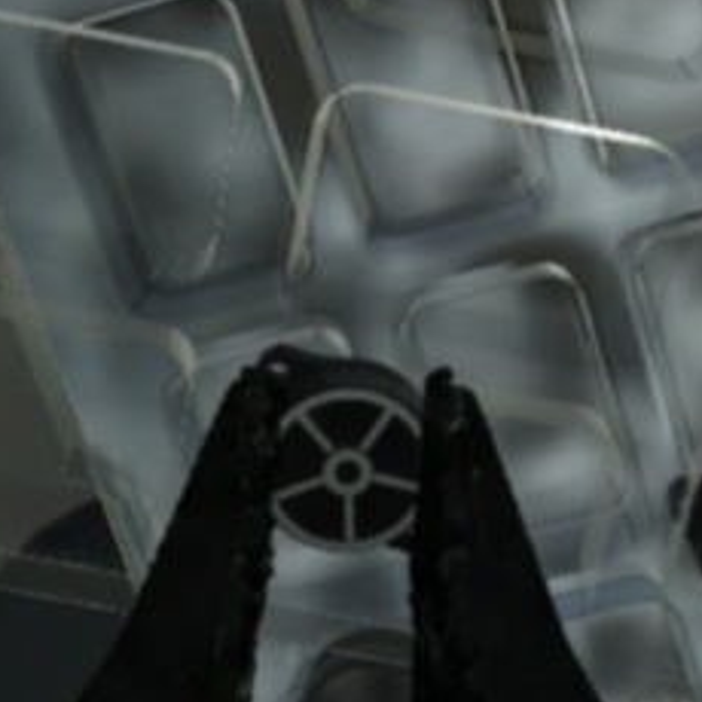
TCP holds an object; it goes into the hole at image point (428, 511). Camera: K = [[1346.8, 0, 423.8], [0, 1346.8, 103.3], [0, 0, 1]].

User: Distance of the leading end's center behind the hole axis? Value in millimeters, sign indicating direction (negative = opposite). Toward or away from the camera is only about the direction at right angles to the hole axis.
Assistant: -11
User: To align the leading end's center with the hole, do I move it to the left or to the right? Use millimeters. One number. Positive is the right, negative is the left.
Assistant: 10
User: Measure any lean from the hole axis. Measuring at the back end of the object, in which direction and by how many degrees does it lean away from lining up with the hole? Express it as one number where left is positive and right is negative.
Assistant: -6°
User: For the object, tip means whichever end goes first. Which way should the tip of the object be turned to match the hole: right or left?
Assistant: Right
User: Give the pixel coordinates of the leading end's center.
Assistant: [346, 444]
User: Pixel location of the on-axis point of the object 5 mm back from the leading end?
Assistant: [347, 465]
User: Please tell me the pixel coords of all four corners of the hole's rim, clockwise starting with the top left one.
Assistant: [264, 368], [636, 440], [585, 649], [226, 581]
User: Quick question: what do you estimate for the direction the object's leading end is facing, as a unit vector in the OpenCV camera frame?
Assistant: [-0.08, -0.18, 0.98]
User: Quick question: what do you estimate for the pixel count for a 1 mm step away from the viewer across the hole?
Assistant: 8.1
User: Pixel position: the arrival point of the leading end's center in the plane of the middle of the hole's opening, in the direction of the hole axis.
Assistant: [352, 408]
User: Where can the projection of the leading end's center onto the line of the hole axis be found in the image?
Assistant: [426, 552]
